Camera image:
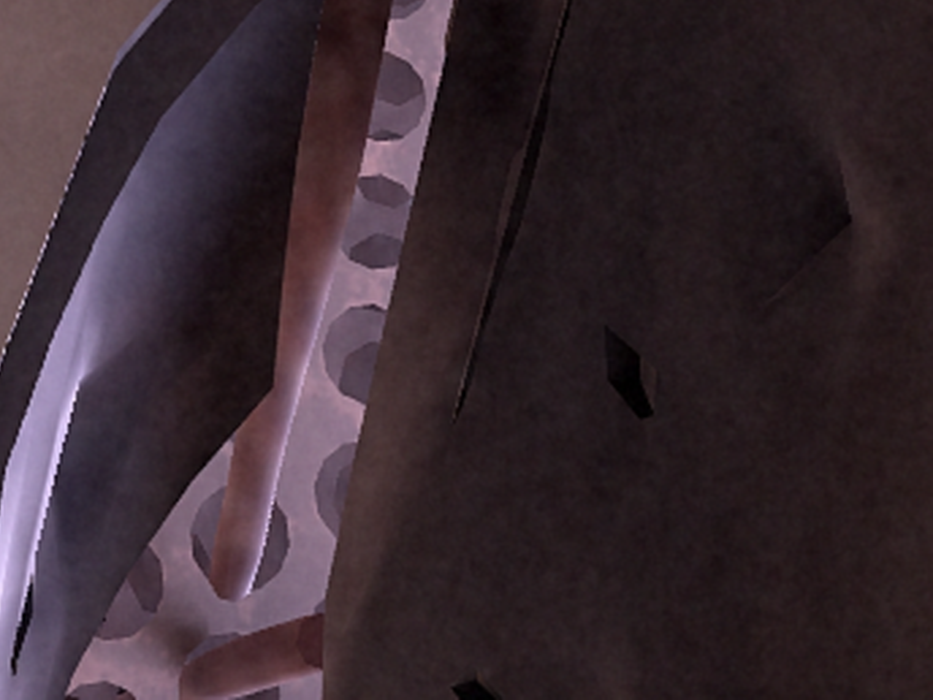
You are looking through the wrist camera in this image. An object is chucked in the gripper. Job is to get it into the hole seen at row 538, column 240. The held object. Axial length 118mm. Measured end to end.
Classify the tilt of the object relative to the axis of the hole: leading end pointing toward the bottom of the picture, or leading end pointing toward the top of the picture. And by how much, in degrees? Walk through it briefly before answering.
Leading end at (231, 578)
50 mm back along its center line: (267, 397)
If it were straight, that would be at (382, 518)
The difference has a component of 120.4 px toward the top of the picture
At about 19.56 px/mm, that's 120.4 / 19.56 = 6.2 mm
Its tail end leans asin(6.2 / 50) = 7° that way, so its leading end points toward the bottom of the picture
Answer: 7 degrees down

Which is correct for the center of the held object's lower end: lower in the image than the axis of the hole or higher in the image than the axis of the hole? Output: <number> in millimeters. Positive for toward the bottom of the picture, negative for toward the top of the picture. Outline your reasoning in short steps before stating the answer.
Leading end at (231, 578), hole at (240, 538)
Gap along the axis ≈ 11.4 mm
Pushed straight in, it lands at (207, 588)
Its miss has a component of 50.1 px toward the bottom of the picture
Scale that way ≈ 13.66 px/mm
Offset = 50.1 / 13.66 = 3.7 mm
Answer: 3.7

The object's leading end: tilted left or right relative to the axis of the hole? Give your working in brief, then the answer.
Leading end at (231, 578)
50 mm back along its center line: (267, 397)
If it were straight, that would be at (382, 518)
The difference has a component of 110.6 px left
At about 18.08 px/mm, that's 110.6 / 18.08 = 6.1 mm
Its tail end leans asin(6.1 / 50) = 7° that way, so its leading end points right
Answer: right
